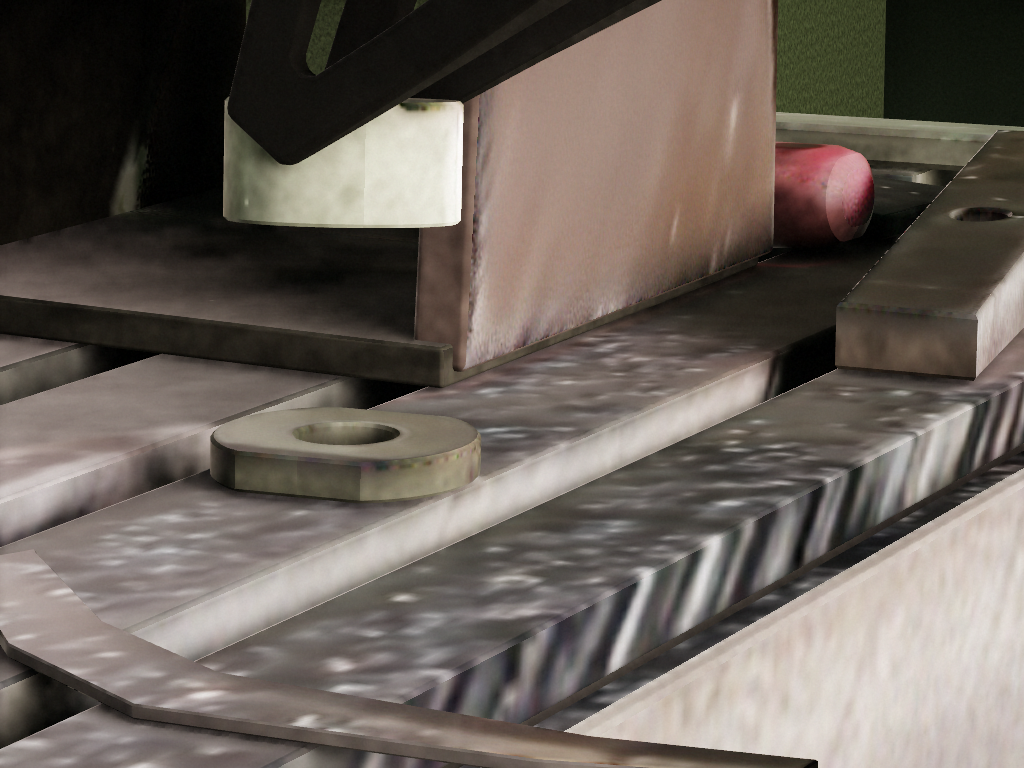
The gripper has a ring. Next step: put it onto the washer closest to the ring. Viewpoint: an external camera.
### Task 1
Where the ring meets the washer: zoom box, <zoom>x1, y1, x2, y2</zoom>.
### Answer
<zoom>0, 10, 570, 580</zoom>
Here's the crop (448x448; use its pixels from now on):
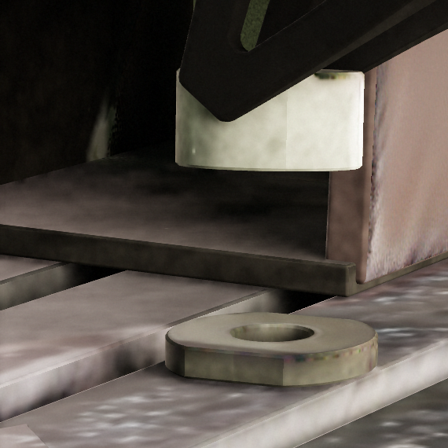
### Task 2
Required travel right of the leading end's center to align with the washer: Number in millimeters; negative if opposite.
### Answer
0.5
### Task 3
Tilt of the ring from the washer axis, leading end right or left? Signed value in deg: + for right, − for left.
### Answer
-1
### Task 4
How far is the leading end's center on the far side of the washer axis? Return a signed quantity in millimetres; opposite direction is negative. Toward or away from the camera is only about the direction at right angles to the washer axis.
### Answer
-0.1
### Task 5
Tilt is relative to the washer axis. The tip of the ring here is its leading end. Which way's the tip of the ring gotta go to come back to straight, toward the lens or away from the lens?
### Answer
Away
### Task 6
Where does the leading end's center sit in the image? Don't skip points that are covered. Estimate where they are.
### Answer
[268, 166]
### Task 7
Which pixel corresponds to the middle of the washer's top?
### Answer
[271, 332]
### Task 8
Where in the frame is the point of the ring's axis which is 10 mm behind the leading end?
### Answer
[269, 119]
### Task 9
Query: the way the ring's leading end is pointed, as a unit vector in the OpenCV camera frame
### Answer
[-0.02, 1.00, 0.09]
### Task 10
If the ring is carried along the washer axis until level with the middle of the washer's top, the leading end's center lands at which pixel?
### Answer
[269, 332]
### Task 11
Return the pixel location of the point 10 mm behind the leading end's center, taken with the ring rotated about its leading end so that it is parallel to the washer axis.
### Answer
[268, 119]
